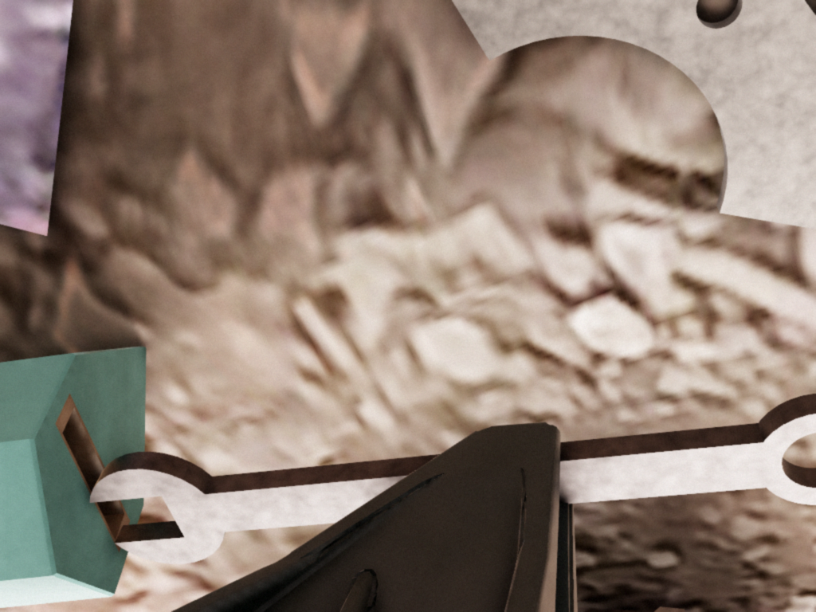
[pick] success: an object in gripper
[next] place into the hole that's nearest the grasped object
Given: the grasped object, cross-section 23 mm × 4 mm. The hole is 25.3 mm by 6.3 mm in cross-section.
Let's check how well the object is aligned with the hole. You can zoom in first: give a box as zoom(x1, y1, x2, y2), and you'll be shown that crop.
zoom(0, 132, 480, 612)
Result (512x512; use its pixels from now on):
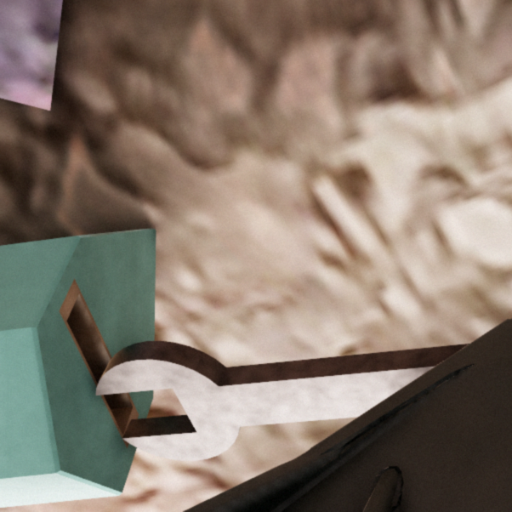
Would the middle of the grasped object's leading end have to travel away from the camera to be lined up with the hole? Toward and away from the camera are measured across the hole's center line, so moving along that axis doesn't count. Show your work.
Leading end at (114, 407), hole at (101, 366)
Gap along the axis ≈ 0.7 mm
Pushed straight in, it lands at (110, 408)
Its miss has a component of 5.8 px away from the camera
Scale that way ≈ 2.77 px/mm
Offset = 5.8 / 2.77 = 2.1 mm
=> No
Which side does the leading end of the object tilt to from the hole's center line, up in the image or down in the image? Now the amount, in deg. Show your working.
Leading end at (114, 407)
30 mm back along its center line: (287, 392)
If it were straight, that would be at (296, 387)
The difference has a component of 3.0 px down in the image
At about 6.56 px/mm, that's 3.0 / 6.56 = 0.5 mm
Its tail end leans asin(0.5 / 30) = 1° that way, so its leading end points up in the image
=> Up, 1 degree
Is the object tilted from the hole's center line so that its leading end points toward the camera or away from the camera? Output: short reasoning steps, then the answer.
If it were straight, the object would be seen about 66° from end-on
It's seen about 58° from end-on
Its tail end leans 66 - 58 = 8° toward the camera, so its leading end points away from the camera
=> Away
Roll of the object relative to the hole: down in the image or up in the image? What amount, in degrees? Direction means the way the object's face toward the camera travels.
0 degrees
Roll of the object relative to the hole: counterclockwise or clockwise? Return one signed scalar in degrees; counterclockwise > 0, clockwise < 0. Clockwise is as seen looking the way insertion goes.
0
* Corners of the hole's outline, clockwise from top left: (79, 293), (132, 406), (123, 435), (66, 321)
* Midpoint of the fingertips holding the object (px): (508, 357)
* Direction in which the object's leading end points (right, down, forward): [-0.96, 0.13, 0.24]
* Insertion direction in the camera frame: [-0.99, 0.13, 0.10]
